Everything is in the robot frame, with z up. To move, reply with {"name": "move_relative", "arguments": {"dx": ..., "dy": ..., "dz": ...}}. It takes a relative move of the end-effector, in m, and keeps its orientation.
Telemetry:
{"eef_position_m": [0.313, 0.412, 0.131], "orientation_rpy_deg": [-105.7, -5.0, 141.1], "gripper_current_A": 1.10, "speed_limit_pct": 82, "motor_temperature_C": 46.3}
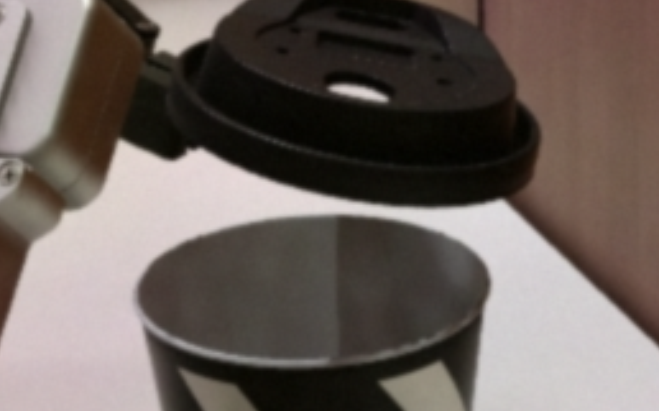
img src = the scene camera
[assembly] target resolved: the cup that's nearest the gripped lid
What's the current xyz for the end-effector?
[0.313, 0.412, 0.131]
